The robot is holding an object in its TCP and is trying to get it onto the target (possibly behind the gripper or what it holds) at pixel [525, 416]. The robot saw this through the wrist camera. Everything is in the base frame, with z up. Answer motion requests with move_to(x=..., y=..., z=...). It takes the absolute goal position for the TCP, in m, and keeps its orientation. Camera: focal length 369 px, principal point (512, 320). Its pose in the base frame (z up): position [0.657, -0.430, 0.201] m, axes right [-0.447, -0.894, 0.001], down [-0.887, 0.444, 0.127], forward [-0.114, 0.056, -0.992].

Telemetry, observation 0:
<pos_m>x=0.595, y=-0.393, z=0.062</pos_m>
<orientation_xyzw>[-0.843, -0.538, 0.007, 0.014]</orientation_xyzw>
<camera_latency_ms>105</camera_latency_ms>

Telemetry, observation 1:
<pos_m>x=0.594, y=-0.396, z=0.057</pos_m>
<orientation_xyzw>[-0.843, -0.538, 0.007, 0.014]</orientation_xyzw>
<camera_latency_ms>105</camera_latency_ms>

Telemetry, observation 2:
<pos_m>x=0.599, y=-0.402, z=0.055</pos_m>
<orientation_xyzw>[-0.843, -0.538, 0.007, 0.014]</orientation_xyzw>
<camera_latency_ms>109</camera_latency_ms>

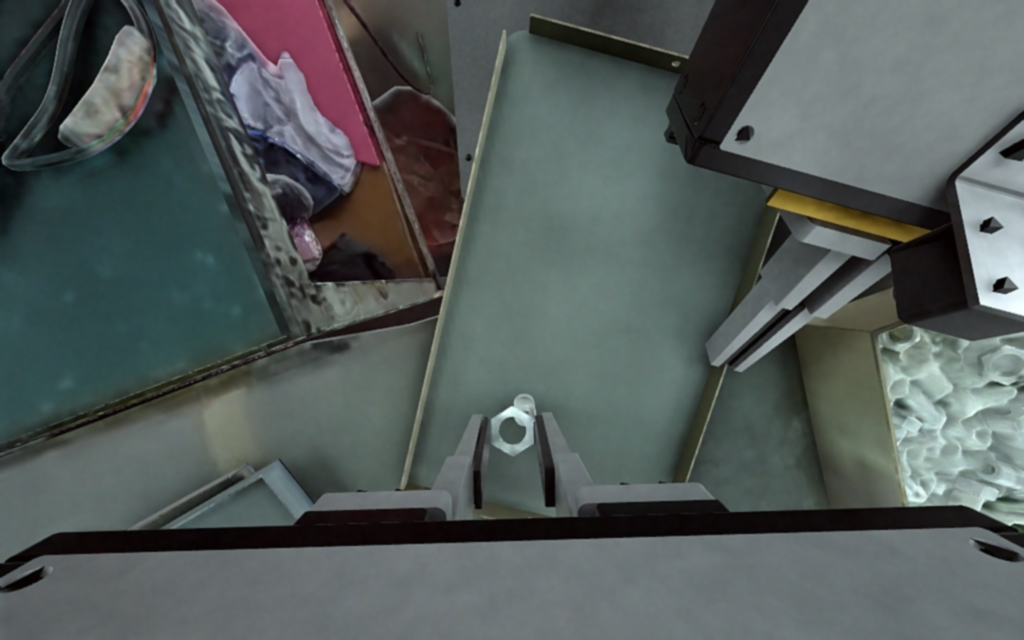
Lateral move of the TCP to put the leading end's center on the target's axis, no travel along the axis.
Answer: move_to(x=0.591, y=-0.405, z=0.055)

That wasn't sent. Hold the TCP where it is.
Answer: move_to(x=0.599, y=-0.402, z=0.055)

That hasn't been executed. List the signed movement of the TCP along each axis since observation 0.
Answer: x=0.004, y=-0.009, z=-0.007
